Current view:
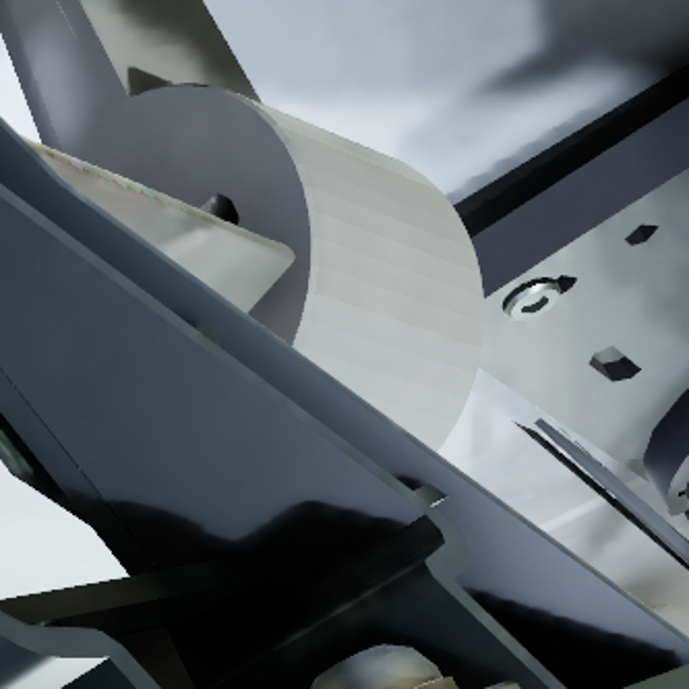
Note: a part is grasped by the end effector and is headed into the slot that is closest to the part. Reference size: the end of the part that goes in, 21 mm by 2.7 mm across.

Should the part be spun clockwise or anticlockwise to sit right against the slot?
clockwise
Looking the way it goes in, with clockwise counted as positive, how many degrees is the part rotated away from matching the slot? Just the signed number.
-11.6
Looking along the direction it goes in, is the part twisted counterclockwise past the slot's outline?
Yes.
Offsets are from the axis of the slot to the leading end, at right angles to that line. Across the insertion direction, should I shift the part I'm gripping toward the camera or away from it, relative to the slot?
I should shift it away from the camera.
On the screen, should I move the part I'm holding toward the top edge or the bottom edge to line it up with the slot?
top
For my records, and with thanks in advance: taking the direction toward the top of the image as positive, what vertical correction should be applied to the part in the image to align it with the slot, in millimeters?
+3.2 mm
